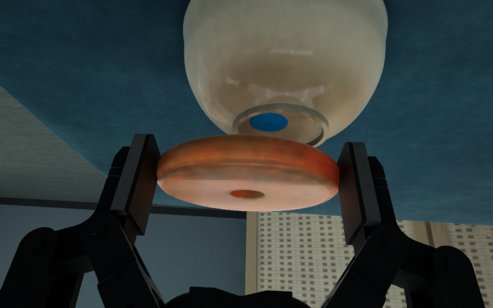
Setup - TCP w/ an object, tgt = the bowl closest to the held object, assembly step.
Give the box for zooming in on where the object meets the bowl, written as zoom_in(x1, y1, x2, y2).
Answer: zoom_in(140, 20, 410, 290)
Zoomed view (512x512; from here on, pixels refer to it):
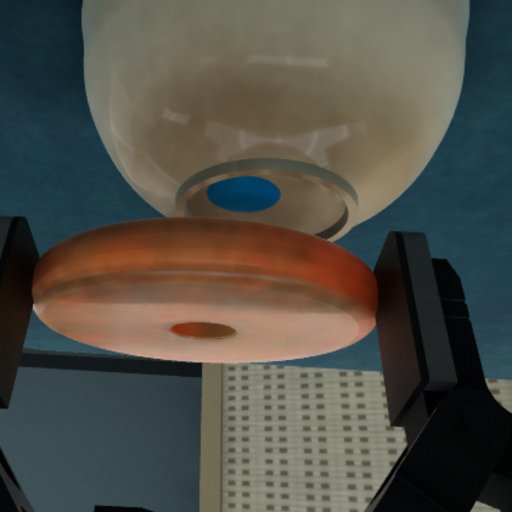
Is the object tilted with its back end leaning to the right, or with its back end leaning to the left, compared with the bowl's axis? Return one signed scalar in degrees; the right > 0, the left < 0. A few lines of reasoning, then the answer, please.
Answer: Leading end at (205, 280)
10 mm back along its center line: (204, 317)
If it were straight, that would be at (203, 316)
The difference has a component of 0.6 px to the right
At about 3.84 px/mm, that's 0.6 / 3.84 = 0.2 mm
Its back end leans asin(0.2 / 10) = 1° that way, so its leading end points to the left
Answer: +1
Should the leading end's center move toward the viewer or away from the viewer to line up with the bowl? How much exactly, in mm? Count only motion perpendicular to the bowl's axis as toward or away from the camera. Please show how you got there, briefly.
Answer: Leading end at (205, 280), bowl at (265, 217)
Gap along the axis ≈ 20.1 mm
Pushed straight on, it lands at (209, 213)
Its miss has a component of 1.5 px toward the viewer
Scale that way ≈ 1.67 px/mm
Offset = 1.5 / 1.67 = 0.9 mm
Answer: 0.9 mm away
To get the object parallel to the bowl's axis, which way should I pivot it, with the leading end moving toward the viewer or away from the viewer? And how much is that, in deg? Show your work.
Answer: If it were straight, the object would be seen about 69° from end-on
It's seen about 71° from end-on
Its back end leans 71 - 69 = 2° away from the viewer, so its leading end points toward the viewer
Answer: 2° away
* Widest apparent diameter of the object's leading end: 331 px
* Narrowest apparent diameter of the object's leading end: 110 px
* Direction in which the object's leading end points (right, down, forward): [0.04, -0.93, 0.36]
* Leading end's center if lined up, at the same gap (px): (263, 284)
